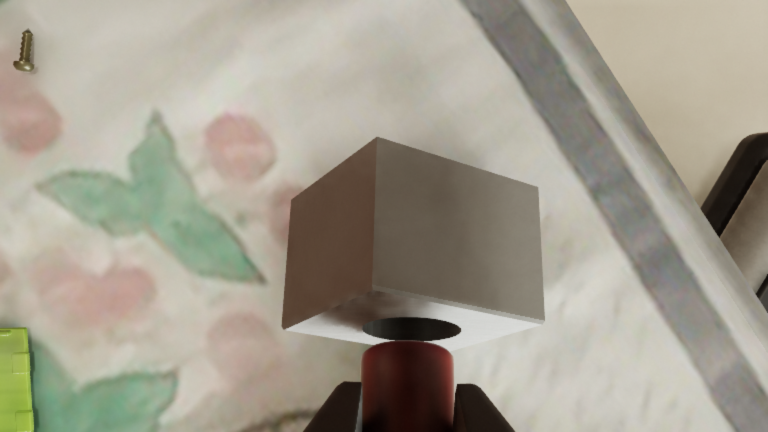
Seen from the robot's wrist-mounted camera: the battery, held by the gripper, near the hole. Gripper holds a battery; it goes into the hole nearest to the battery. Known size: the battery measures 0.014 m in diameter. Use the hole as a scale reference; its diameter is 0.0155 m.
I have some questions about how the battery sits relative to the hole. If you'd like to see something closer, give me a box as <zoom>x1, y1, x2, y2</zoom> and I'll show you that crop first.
<zoom>350, 242, 540, 432</zoom>
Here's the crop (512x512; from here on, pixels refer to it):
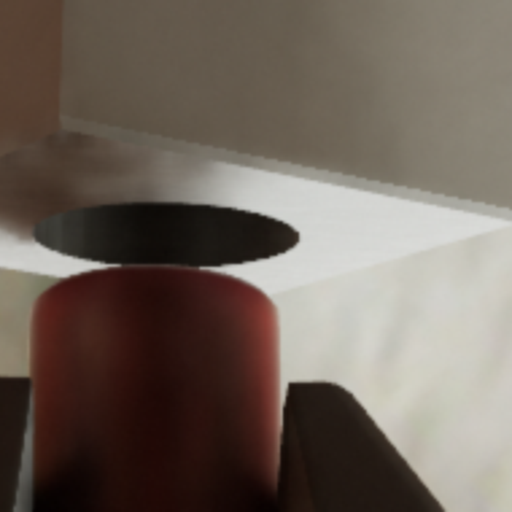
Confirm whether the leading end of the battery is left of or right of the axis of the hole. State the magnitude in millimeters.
0.6 mm left
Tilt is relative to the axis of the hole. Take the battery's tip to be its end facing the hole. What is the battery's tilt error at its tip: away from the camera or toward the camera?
The tip is off by 6° away from the camera.
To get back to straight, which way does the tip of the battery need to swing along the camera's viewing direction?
Toward the camera
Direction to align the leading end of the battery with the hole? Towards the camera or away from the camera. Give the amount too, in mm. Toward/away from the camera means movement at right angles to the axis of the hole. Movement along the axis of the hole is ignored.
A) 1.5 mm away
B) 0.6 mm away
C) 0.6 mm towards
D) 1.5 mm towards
A
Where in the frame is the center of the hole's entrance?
(165, 237)
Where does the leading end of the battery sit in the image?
(154, 282)
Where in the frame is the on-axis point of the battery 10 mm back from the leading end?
(153, 458)
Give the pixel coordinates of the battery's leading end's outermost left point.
(36, 281)
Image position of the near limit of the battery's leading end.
(154, 241)
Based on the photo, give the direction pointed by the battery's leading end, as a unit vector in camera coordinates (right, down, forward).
[0.02, -0.88, 0.47]
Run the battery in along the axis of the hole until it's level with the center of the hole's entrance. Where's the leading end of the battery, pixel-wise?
(155, 230)
